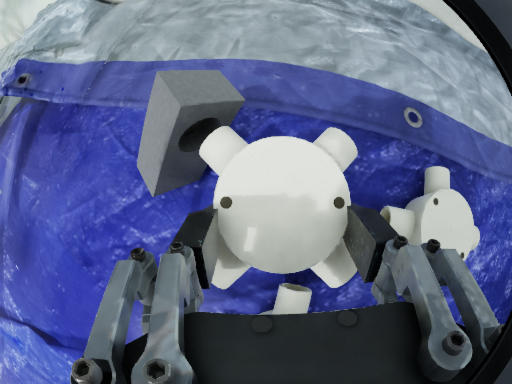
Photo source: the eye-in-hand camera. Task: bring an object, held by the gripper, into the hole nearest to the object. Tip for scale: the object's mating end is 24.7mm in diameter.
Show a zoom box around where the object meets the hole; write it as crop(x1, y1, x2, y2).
crop(140, 80, 340, 280)
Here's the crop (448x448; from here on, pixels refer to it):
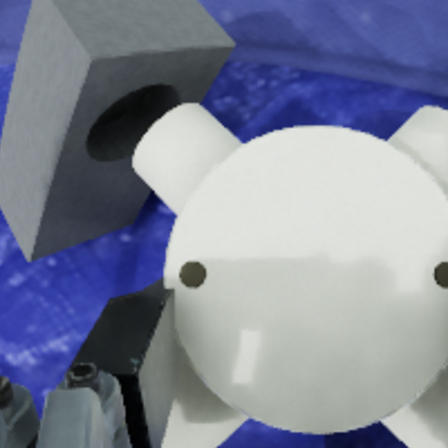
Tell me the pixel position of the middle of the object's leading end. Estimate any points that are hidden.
[167, 137]
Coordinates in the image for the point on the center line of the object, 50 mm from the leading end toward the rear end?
[301, 270]
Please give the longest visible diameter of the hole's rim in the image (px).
110 px
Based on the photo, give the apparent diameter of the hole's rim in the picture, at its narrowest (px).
55 px
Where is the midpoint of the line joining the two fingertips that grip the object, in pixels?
[312, 268]
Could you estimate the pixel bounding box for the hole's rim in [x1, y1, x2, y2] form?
[85, 84, 181, 161]
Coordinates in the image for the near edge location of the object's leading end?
[156, 120]
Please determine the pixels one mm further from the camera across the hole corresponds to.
1.8
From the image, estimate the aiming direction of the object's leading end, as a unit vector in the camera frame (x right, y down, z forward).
[-0.70, -0.70, 0.12]
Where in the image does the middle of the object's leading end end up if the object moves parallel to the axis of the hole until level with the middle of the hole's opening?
[152, 116]
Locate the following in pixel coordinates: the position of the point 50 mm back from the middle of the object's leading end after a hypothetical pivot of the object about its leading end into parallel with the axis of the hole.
[276, 289]
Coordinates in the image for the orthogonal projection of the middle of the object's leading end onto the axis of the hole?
[149, 146]
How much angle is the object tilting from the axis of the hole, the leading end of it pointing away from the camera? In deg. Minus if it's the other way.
-3.7
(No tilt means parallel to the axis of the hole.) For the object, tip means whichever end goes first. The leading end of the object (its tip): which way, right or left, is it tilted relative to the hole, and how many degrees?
Left, 9.1°
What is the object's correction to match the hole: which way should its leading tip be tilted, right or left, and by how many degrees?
Right, 9.1 degrees
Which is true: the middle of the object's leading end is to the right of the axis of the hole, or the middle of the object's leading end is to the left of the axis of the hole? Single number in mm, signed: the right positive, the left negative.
5.2
